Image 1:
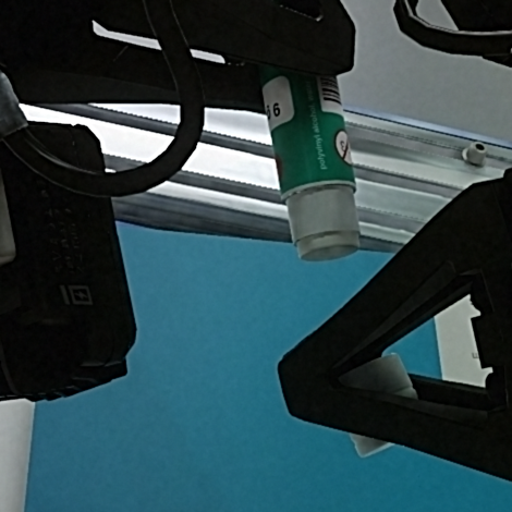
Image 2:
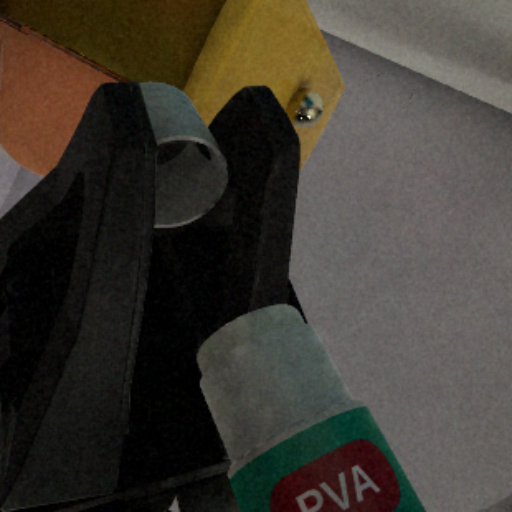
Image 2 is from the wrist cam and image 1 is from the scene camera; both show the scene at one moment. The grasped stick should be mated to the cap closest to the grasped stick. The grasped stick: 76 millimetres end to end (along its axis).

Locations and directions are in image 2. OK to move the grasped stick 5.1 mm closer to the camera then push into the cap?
Not yet. Tilt the grasped stick's back end 15° closer to the camera, pivoting on its leading end. Then make that move, and slide it straight in.
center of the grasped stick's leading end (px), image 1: [329, 254]
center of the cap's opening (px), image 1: [362, 370]
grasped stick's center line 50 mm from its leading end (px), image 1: [296, 64]
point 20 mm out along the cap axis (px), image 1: [328, 298]
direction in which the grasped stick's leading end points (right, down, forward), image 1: [0.18, 0.98, -0.07]
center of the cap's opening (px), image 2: [175, 184]
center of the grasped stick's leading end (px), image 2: [246, 332]
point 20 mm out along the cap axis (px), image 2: [211, 262]
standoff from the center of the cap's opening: 30.2 mm
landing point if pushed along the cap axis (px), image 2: [186, 203]
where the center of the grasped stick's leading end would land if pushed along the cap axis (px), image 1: [380, 361]

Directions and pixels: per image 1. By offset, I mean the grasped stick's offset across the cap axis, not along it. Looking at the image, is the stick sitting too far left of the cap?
No

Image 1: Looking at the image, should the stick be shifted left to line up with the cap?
Yes
